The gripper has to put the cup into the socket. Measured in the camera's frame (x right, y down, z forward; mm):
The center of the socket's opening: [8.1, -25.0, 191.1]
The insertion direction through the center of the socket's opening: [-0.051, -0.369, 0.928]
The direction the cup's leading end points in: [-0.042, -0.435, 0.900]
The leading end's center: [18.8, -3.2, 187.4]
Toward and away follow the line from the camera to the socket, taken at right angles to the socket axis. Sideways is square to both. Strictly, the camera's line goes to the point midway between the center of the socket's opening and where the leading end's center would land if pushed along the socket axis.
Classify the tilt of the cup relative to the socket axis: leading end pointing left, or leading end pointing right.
Right
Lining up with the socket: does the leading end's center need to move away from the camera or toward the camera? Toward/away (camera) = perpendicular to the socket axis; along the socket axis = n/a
Toward
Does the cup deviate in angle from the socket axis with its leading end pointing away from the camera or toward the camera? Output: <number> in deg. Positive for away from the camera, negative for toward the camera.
-4
